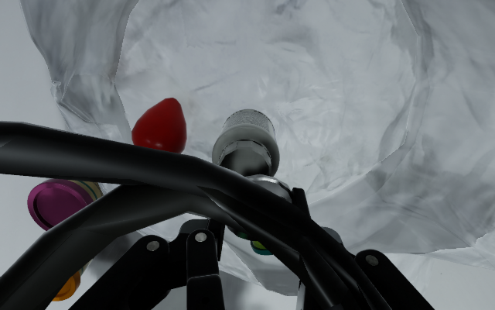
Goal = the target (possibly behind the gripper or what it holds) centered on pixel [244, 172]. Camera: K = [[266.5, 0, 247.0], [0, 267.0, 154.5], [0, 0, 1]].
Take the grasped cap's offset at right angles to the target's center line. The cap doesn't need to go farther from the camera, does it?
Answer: No, it doesn't.
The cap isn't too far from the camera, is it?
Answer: Yes, it is.
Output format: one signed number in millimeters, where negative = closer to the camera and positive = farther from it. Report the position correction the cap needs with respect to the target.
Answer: -12.2
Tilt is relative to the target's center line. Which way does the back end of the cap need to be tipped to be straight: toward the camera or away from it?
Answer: The back end needs to be tipped toward the camera.
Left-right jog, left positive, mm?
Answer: 9.8 mm
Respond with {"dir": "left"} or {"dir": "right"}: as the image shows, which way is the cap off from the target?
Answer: {"dir": "right"}
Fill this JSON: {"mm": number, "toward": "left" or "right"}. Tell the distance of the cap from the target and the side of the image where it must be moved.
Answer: {"mm": 9.8, "toward": "left"}
